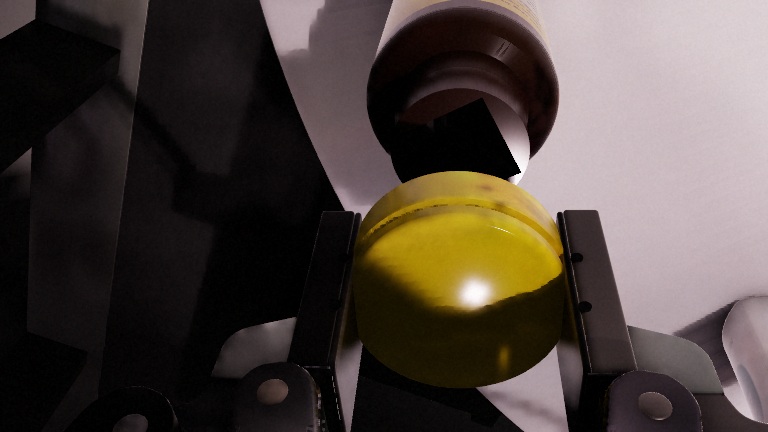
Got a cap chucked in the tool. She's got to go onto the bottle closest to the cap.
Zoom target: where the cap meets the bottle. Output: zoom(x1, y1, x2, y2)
zoom(280, 0, 700, 420)
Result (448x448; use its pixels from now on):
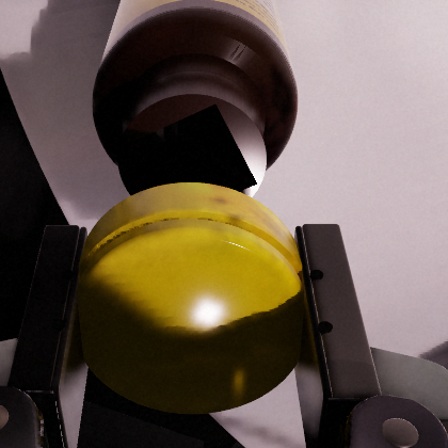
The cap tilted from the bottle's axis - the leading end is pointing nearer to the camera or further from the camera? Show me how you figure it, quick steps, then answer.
If it were straight, the cap would be seen about 38° from end-on
It's seen about 36° from end-on
Its rear end leans 38 - 36 = 2° nearer to the camera, so its leading end points further from the camera
Final answer: Further
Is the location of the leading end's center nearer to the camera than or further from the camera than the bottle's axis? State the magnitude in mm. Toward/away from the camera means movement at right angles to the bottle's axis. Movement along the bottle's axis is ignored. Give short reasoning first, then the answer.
Leading end at x=188, y=280, bottle at x=191, y=162
Gap along the axis ≈ 34.0 mm
Pushed straight on, it lands at x=192, y=183
Its miss has a component of 20.8 px further from the camera
Scale that way ≈ 4.04 px/mm
Offset = 20.8 / 4.04 = 5.1 mm
Final answer: 5.1 mm further
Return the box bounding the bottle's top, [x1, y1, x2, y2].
[117, 94, 266, 223]
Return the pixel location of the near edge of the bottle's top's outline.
x=193, y=93
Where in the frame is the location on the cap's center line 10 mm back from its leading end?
x=188, y=315
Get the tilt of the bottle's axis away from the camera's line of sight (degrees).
29
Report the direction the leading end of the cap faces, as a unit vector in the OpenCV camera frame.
[0.09, -0.53, 0.84]
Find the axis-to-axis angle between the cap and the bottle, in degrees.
3
